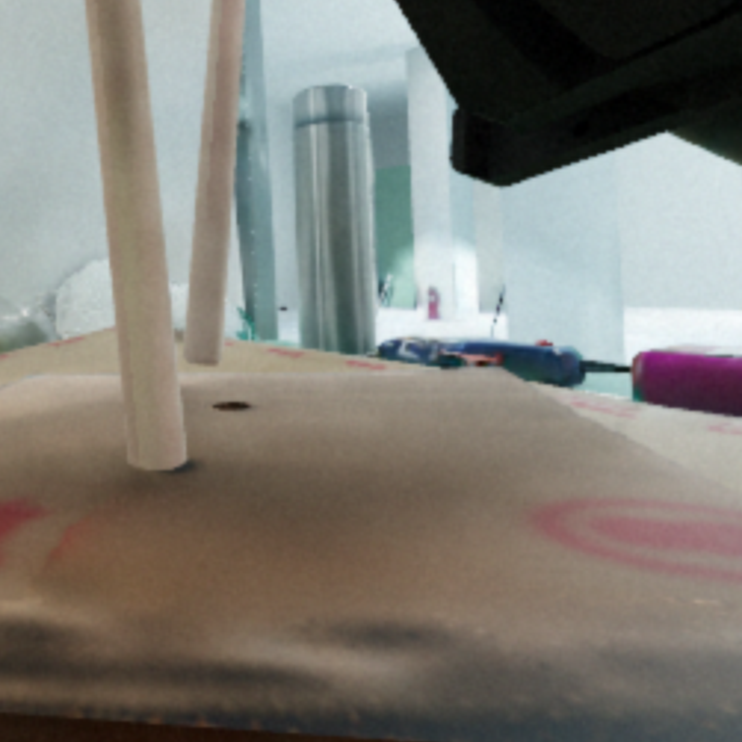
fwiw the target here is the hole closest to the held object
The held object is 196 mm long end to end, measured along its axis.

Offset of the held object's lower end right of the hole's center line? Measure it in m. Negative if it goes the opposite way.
-0.0032
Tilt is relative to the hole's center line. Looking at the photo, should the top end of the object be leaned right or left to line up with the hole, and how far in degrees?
Left, 6°
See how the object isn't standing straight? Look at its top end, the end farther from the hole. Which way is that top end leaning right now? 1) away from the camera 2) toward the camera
1
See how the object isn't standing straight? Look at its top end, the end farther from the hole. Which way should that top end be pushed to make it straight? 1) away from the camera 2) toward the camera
2
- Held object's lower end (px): (202, 364)
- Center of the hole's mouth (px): (231, 406)
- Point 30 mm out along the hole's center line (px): (222, 149)
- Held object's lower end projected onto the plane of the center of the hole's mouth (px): (203, 404)
